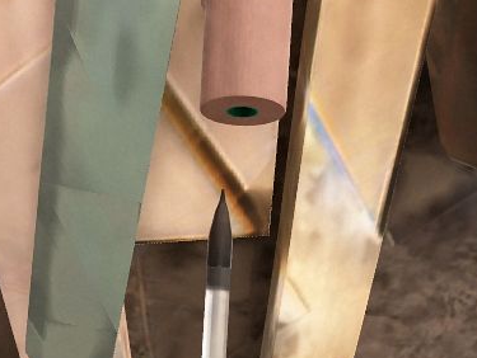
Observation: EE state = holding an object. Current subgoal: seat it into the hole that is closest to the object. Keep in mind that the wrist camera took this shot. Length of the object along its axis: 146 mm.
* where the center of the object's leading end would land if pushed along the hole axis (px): (227, 115)
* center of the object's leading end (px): (223, 189)

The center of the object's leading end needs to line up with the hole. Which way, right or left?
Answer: right

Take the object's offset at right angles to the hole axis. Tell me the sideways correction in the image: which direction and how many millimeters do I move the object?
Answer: Right, 5 mm

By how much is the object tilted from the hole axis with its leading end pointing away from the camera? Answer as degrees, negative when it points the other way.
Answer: 3

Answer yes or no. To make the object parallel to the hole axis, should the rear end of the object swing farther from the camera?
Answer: yes

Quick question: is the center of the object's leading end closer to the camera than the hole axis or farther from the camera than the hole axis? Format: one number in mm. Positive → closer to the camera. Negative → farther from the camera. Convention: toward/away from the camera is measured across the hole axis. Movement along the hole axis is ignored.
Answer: -3

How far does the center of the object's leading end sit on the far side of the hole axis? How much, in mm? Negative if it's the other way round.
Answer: 3
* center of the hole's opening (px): (242, 112)
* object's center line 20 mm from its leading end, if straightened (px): (219, 252)
